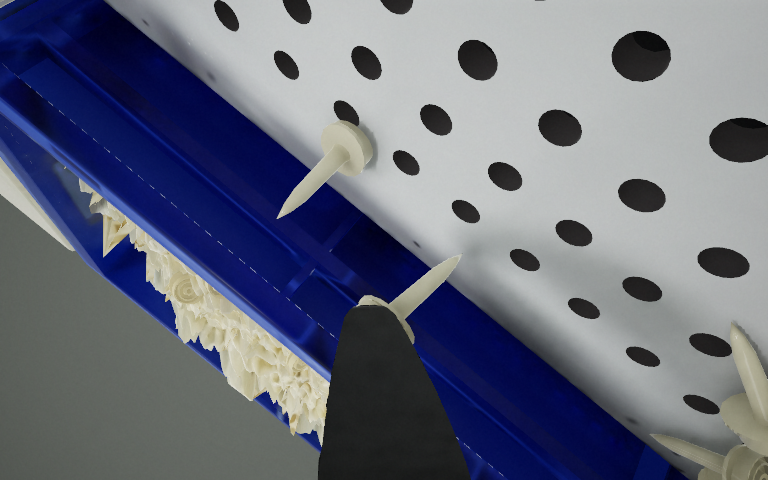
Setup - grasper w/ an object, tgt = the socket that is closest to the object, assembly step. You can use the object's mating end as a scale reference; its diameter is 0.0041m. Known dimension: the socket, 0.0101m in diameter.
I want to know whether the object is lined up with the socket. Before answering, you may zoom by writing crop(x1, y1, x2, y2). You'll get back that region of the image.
crop(370, 130, 590, 350)
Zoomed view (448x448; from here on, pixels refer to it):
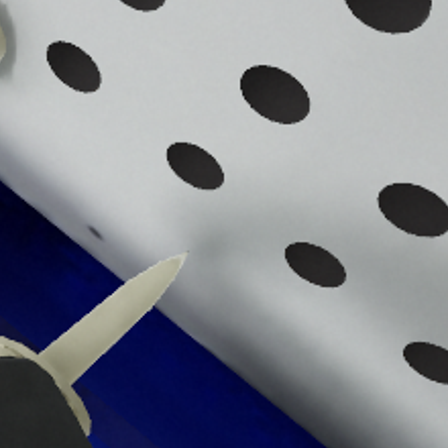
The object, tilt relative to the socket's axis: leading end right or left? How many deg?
Right, 12 degrees
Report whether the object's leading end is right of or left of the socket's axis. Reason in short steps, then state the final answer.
Leading end at (189, 250), socket at (194, 166)
Gap along the axis ≈ 13.2 mm
Pushed straight in, it lands at (231, 190)
Its miss has a component of 43.6 px right
Scale that way ≈ 6.47 px/mm
Offset = 43.6 / 6.47 = 6.7 mm
Final answer: Right
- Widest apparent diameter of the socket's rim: 65 px
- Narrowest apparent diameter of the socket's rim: 38 px
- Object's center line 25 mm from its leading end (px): (72, 353)
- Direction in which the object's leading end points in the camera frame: [0.72, -0.56, 0.41]
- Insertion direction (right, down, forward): [0.56, -0.70, 0.45]
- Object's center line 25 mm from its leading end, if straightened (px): (100, 378)
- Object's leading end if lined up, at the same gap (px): (151, 225)
